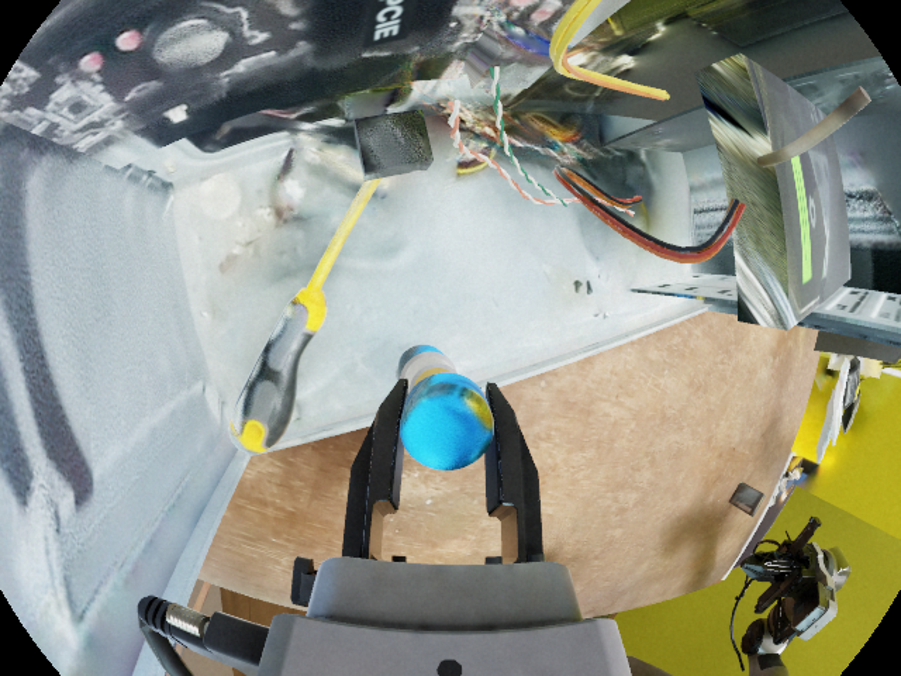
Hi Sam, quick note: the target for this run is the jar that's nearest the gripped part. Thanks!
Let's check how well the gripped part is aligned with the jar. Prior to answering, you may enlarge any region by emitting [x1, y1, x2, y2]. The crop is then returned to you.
[350, 290, 530, 470]
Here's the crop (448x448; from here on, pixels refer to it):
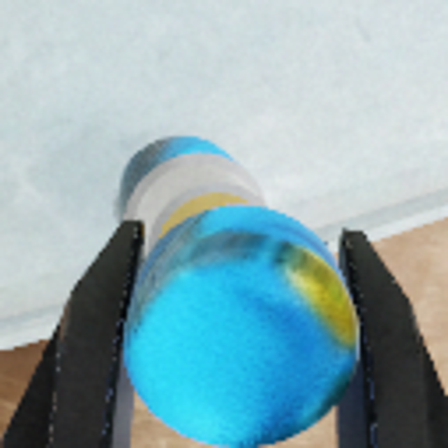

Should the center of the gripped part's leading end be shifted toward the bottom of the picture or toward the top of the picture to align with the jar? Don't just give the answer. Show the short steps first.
Leading end at [239, 304], jar at [214, 248]
Gap along the axis ≈ 36.2 mm
Pushed straight on, it lands at [193, 237]
Its miss has a component of 13.2 px toward the top of the picture
Scale that way ≈ 4.81 px/mm
Offset = 13.2 / 4.81 = 2.7 mm
Final answer: Down

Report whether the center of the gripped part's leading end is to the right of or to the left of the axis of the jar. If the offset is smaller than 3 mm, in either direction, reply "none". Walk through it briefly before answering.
Leading end at [239, 304], jar at [214, 248]
Gap along the axis ≈ 36.2 mm
Pushed straight on, it lands at [193, 237]
Its miss has a component of 21.4 px left
Scale that way ≈ 5.01 px/mm
Offset = 21.4 / 5.01 = 4.3 mm
Final answer: Left

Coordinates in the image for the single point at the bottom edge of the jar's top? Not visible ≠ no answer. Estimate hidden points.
[215, 311]

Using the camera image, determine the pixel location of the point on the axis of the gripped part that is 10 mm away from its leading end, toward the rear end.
[241, 329]

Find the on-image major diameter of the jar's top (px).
135

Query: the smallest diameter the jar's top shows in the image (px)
124

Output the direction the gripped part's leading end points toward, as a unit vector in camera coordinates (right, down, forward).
[-0.03, -0.17, 0.98]

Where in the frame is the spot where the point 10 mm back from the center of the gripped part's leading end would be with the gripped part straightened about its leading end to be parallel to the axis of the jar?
[256, 328]
